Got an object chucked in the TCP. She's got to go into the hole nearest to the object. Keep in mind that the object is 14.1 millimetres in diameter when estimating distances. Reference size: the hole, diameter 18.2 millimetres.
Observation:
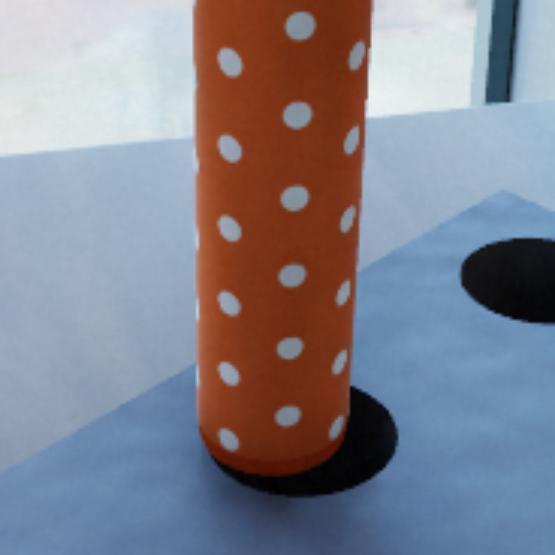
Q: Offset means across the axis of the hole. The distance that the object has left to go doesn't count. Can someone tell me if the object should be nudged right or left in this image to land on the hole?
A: It should be nudged right.
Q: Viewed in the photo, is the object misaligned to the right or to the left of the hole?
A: Left
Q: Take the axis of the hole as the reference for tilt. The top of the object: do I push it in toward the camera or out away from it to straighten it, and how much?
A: Out away from the camera, 3 degrees
